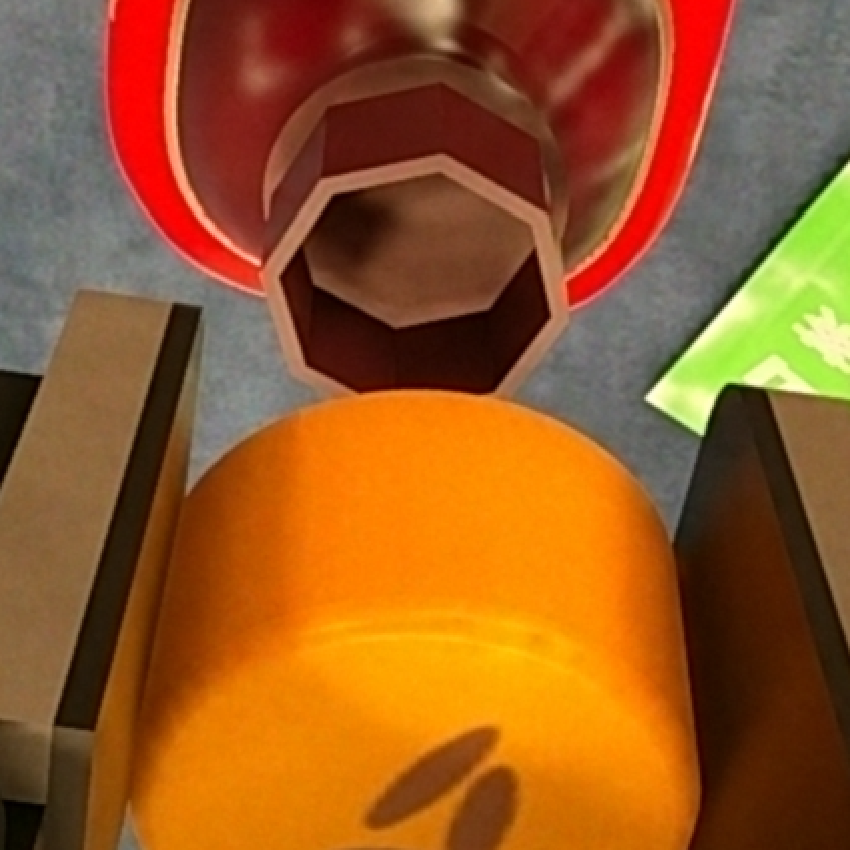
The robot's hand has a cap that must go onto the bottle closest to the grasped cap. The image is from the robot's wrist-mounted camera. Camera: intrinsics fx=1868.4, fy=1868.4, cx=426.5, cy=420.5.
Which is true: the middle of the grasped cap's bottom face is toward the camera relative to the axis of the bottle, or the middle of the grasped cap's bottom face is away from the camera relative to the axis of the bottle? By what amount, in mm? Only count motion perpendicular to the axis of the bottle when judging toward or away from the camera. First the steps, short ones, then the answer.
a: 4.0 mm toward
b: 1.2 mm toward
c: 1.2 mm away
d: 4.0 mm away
Leading end at [418, 591], bottle at [416, 297]
Gap along the axis ≈ 43.0 mm
Pushed straight on, it lands at [419, 252]
Its miss has a component of 44.9 px toward the camera
Scale that way ≈ 11.13 px/mm
Offset = 44.9 / 11.13 = 4.0 mm
=> a

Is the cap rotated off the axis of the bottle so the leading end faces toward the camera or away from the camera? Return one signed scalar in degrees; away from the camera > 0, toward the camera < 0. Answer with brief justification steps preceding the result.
Leading end at [418, 591]
10 mm back along its center line: [416, 715]
If it were straight, that would be at [418, 704]
The difference has a component of 11.6 px away from the camera
At about 13.75 px/mm, that's 11.6 / 13.75 = 0.8 mm
Its rear end leans asin(0.8 / 10) = 5° that way, so its leading end points toward the camera
=> -5

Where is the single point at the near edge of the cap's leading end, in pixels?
[419, 385]

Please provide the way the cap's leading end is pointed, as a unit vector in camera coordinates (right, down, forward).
[0.01, -0.61, 0.79]

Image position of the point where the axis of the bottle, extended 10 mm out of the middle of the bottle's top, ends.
[415, 361]

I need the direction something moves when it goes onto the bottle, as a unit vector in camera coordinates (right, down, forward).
[0.00, -0.54, 0.84]

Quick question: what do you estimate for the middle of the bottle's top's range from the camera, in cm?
14.9 cm
